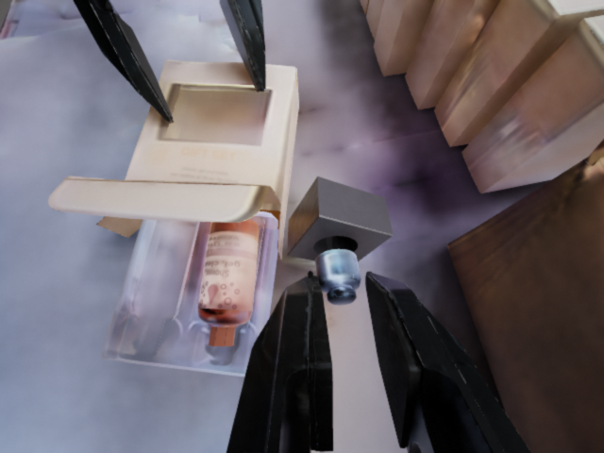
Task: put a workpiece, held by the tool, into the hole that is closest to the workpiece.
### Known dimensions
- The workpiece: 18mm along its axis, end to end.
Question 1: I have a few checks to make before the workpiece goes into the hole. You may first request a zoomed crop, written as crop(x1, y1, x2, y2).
crop(280, 220, 400, 340)
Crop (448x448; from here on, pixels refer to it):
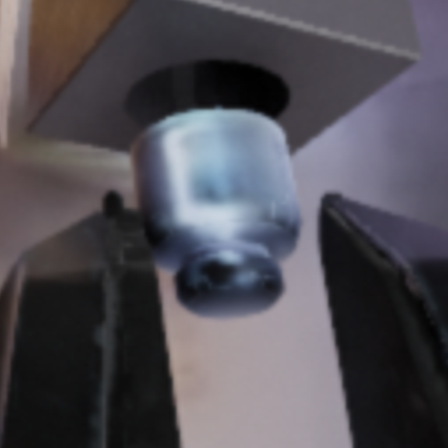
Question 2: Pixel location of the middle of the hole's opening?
[206, 102]
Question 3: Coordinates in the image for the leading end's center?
[206, 147]
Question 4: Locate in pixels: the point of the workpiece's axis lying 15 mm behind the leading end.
[226, 273]
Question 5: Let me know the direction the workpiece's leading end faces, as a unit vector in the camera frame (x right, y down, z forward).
[-0.06, -0.79, 0.61]
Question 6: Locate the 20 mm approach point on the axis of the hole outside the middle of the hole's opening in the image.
[219, 266]
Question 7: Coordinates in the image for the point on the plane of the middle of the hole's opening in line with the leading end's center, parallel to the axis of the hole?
[203, 98]
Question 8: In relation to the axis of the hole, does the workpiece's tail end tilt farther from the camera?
No
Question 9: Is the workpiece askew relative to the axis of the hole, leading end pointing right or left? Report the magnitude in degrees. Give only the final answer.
Left, 4 degrees
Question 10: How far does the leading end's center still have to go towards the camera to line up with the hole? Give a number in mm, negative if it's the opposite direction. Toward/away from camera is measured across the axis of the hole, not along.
-1
